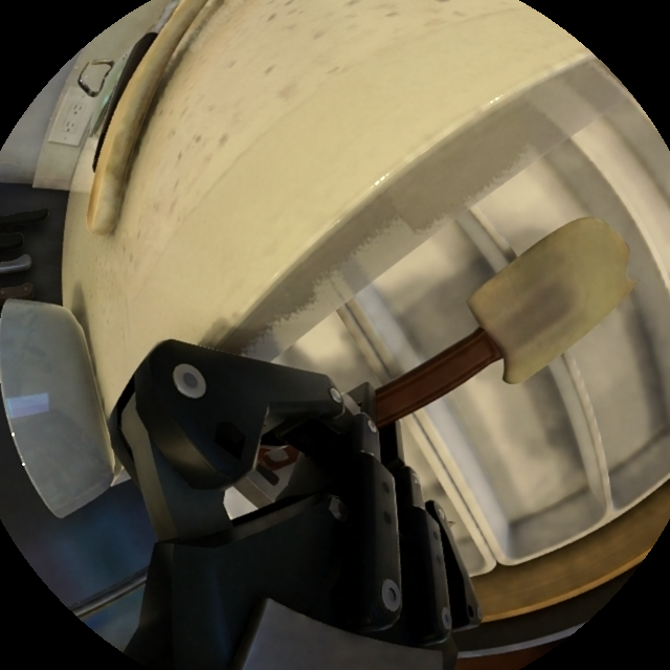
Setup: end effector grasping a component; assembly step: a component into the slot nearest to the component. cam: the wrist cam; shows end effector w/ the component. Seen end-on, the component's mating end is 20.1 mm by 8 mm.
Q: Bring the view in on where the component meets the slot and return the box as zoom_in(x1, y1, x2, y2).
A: zoom_in(220, 420, 330, 530)
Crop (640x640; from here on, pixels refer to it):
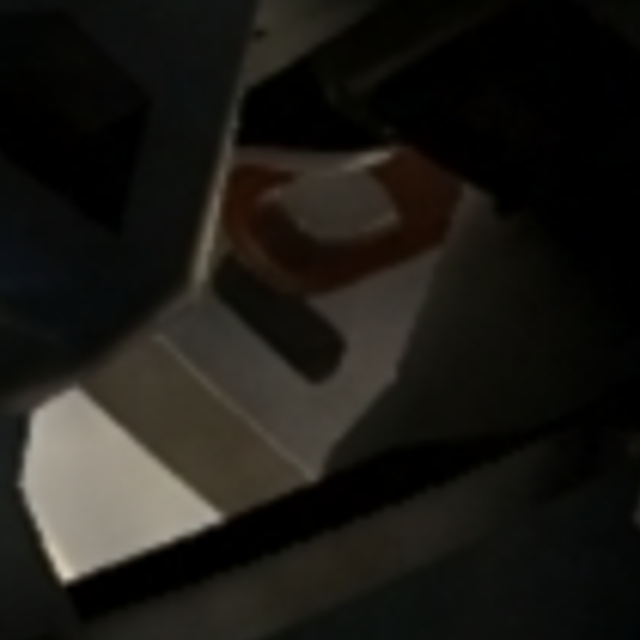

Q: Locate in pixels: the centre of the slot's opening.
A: x=279, y=315

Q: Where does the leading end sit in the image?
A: x=249, y=239

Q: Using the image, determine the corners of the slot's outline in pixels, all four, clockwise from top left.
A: x=239, y=234, x=353, y=344, x=321, y=395, x=202, y=283

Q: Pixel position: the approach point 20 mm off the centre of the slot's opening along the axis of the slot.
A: x=372, y=284

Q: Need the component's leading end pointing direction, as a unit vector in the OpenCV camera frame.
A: [-0.72, 0.54, 0.43]

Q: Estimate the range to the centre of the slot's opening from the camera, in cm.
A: 20.7 cm

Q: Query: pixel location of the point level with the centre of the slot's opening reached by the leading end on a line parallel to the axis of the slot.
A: x=216, y=252

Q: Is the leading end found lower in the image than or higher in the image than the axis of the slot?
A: higher

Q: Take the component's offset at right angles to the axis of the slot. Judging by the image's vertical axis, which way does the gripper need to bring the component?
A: Down

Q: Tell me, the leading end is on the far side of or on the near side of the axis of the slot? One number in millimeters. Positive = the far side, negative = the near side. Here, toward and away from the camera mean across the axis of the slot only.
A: -5.5

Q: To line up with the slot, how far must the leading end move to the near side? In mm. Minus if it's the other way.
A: -5.5

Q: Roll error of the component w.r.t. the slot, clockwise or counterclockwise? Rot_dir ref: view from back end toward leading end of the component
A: clockwise

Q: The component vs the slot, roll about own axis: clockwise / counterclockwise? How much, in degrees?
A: 8 degrees clockwise

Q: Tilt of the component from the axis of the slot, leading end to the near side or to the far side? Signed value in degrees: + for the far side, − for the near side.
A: -1
